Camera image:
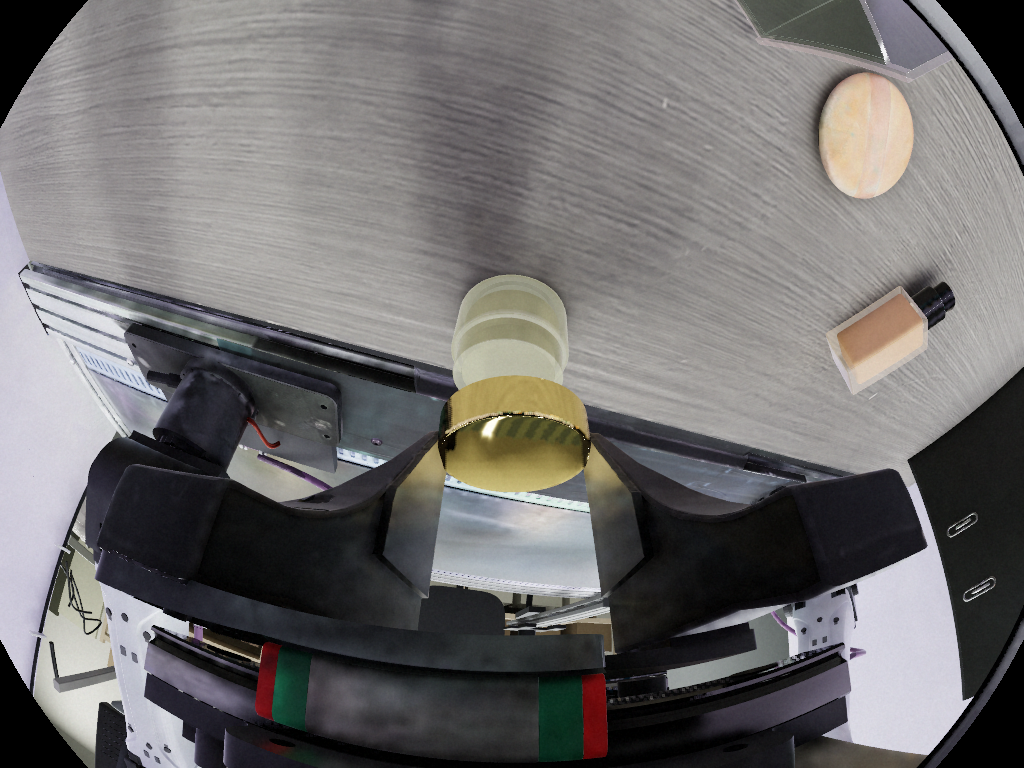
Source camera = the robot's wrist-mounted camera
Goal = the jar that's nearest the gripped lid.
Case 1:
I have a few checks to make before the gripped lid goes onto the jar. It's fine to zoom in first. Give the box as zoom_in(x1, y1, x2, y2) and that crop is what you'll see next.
zoom_in(370, 240, 640, 510)
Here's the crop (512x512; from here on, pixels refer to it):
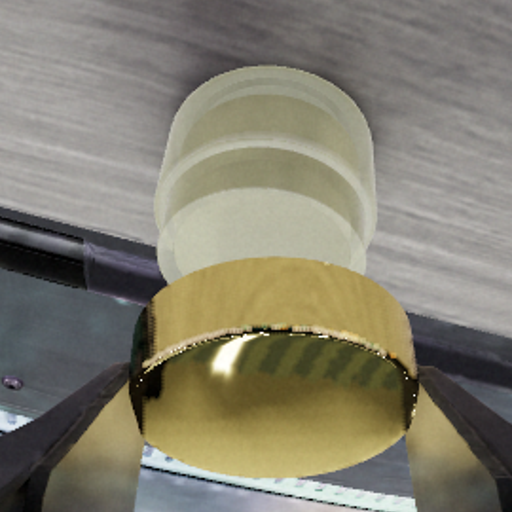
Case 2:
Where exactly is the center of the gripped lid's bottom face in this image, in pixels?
(272, 349)
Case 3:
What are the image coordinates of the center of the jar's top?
(260, 264)
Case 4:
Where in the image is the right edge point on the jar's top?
(366, 272)
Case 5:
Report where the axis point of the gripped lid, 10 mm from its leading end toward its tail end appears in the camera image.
(273, 392)
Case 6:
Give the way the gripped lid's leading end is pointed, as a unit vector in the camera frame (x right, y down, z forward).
[-0.01, -0.75, 0.66]
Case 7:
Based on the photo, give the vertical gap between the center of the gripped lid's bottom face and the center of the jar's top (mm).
27
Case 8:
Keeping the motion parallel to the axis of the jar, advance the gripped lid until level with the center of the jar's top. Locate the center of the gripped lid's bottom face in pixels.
(279, 248)
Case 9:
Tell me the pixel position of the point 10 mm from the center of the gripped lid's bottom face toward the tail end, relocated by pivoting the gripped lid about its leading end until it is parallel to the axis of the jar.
(269, 392)
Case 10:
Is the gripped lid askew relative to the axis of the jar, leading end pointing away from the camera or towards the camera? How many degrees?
0.5 degrees away
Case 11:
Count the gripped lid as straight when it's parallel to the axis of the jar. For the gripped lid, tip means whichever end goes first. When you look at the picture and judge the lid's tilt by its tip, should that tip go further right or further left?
The tip should go further right.
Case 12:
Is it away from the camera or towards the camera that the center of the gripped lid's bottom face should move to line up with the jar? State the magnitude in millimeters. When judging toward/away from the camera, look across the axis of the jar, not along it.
6 mm away
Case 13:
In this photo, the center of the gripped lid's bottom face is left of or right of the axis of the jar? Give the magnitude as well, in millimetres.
4 mm right
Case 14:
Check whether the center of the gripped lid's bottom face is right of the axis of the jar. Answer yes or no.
yes
